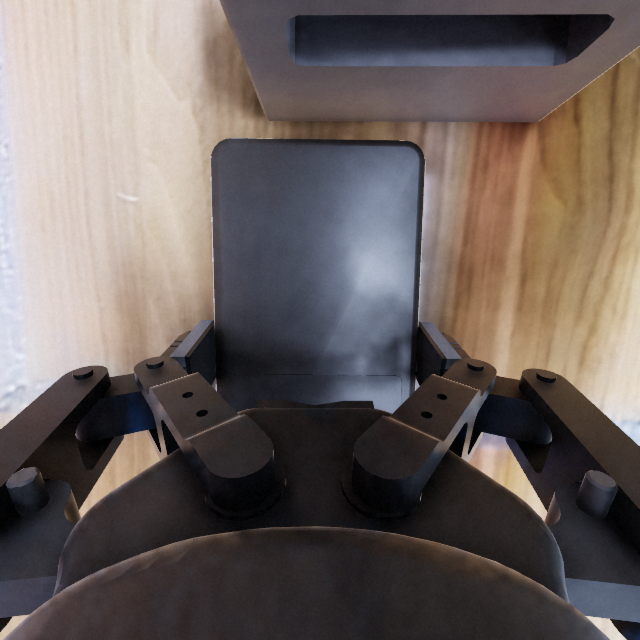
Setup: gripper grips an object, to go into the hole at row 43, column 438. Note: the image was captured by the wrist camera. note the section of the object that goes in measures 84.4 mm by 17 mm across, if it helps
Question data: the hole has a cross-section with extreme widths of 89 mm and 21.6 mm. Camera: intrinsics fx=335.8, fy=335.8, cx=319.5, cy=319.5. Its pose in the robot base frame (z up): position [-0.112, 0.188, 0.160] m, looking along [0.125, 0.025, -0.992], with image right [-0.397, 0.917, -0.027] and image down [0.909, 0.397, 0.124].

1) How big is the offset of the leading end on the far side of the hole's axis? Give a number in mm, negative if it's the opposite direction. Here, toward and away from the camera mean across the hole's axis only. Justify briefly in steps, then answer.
Leading end at x=318, y=143, hole at x=438, y=43
Gap along the axis ≈ 15.7 mm
Pushed straight in, it lands at x=319, y=101
Its miss has a component of 50.9 px further from the camera
Scale that way ≈ 1.71 px/mm
Offset = 50.9 / 1.71 = 29.8 mm
So: +29.8

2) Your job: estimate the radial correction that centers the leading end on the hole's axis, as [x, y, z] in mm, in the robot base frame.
[-13.8, 33.3, 33.5]

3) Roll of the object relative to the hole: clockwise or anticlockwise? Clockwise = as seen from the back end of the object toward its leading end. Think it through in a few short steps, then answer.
Across its leading end, its midline runs from x=223, y=142 to x=413, y=145
Matched to the hole, that would run from x=224, y=143 to x=413, y=143
So it's rolled about 2° clockwise
So: clockwise

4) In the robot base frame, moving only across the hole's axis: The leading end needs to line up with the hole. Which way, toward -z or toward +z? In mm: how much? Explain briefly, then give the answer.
Move to the right ≈ 39.2 mm, along [-0.38, 0.92, 0.10]
Move further from the camera ≈ -29.7 mm, along [-0.04, 0.09, -0.99]
z: 39.2 × 0.1 + -29.7 × -0.99 = 33.3 mm
So: +z, 33.3 mm

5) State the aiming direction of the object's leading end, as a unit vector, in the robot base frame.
[-0.92, -0.39, -0.01]

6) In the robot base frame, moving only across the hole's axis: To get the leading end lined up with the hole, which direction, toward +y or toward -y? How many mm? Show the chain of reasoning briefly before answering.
Move to the right ≈ 39.2 mm, along [-0.38, 0.92, 0.10]
Move further from the camera ≈ -29.7 mm, along [-0.04, 0.09, -0.99]
y: 39.2 × 0.92 + -29.7 × 0.09 = 33.4 mm
So: +y, 33.4 mm
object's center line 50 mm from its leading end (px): x=317, y=269
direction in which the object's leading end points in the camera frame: [0.01, -0.99, -0.11]
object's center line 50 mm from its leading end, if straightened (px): x=316, y=269
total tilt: 1 degree
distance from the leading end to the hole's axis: 49.2 mm
